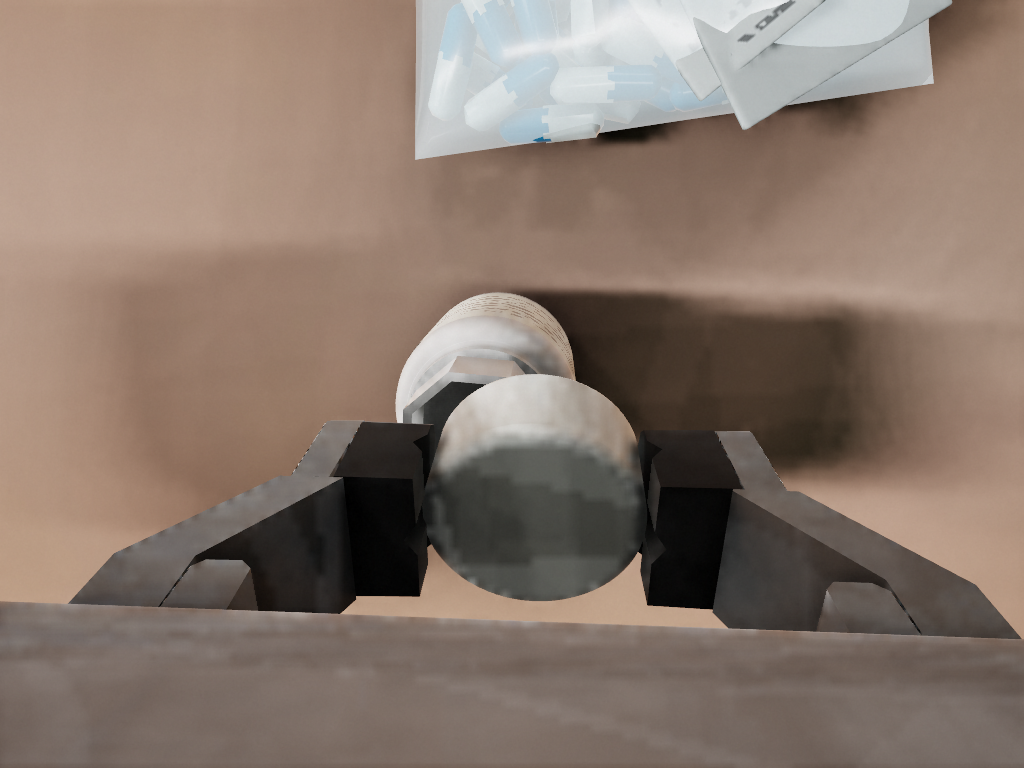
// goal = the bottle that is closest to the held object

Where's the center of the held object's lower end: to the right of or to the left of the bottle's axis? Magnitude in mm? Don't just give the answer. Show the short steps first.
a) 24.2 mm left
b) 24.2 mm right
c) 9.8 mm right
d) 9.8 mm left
Leading end at (537, 460), bottle at (474, 445)
Gap along the axis ≈ 4.1 mm
Pushed straight on, it lands at (538, 450)
Its miss has a component of 63.9 px to the right
Scale that way ≈ 6.49 px/mm
Offset = 63.9 / 6.49 = 9.8 mm
So: c

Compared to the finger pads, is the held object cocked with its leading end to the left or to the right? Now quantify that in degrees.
right, 2°

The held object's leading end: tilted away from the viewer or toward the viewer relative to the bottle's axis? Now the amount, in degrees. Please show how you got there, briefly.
Leading end at (537, 460)
10 mm back along its center line: (534, 504)
If it were straight, that would be at (536, 488)
The difference has a component of 16.8 px away from the viewer
At about 6.82 px/mm, that's 16.8 / 6.82 = 2.5 mm
Its tail end leans asin(2.5 / 10) = 14° that way, so its leading end points toward the viewer
So: toward, 14°
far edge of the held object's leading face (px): (521, 534)
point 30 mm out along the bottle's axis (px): (444, 540)
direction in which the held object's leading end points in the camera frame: [0.08, -0.50, 0.86]
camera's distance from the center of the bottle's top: 10.5 cm
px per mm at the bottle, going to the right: 6.5
